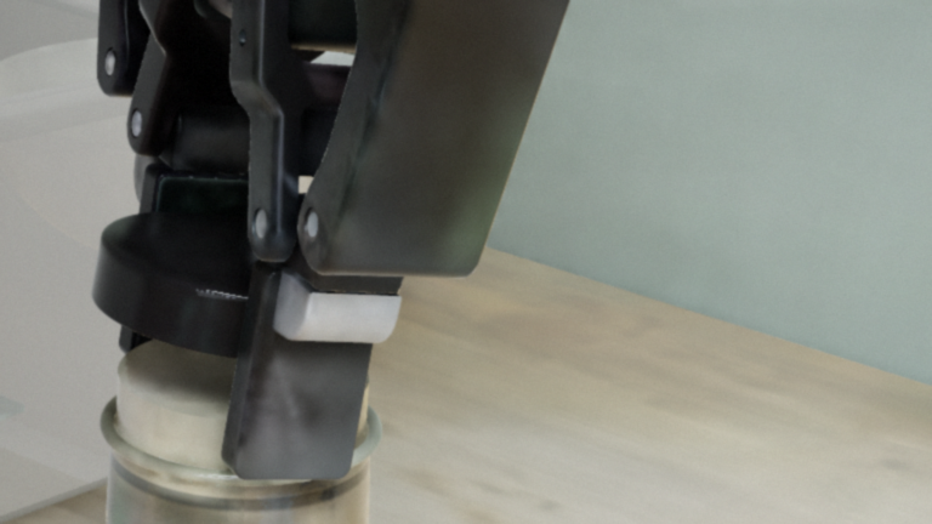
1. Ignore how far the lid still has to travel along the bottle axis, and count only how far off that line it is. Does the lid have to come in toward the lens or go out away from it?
out
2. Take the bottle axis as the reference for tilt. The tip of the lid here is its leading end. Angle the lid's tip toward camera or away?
away
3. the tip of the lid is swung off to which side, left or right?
left
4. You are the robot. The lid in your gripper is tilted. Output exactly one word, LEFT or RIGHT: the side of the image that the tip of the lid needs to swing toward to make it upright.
RIGHT
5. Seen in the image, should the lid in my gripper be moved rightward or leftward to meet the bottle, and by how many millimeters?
Rightward, 2.6 mm
